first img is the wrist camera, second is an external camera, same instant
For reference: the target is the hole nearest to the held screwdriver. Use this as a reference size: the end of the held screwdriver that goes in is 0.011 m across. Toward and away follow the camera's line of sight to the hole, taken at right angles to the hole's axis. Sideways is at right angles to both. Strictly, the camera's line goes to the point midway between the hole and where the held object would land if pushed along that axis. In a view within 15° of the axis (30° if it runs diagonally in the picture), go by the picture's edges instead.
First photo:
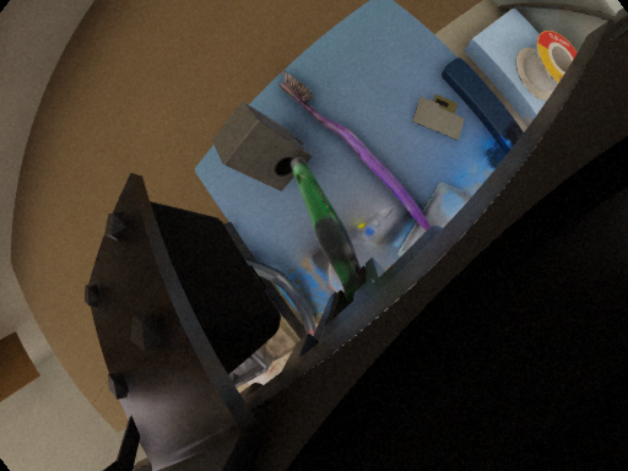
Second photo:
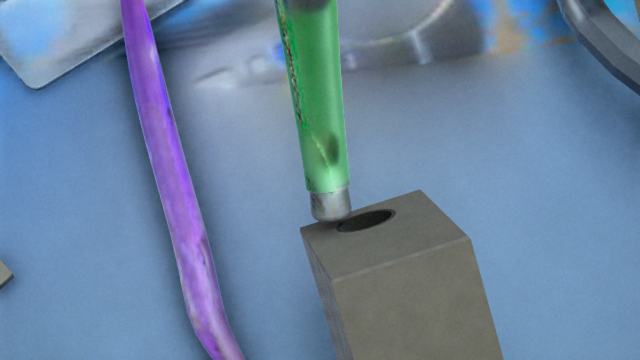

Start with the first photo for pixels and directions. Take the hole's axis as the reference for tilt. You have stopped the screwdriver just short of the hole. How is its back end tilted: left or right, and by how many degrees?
Left, 9°

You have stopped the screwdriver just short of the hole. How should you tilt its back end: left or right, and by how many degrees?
Right, 9°

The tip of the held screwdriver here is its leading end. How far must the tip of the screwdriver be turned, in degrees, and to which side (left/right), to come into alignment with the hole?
9 degrees, left

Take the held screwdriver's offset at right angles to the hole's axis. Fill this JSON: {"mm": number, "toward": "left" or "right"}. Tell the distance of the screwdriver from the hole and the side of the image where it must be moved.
{"mm": 7.6, "toward": "left"}

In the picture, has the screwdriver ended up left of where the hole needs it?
No

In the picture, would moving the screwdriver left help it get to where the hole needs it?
Yes
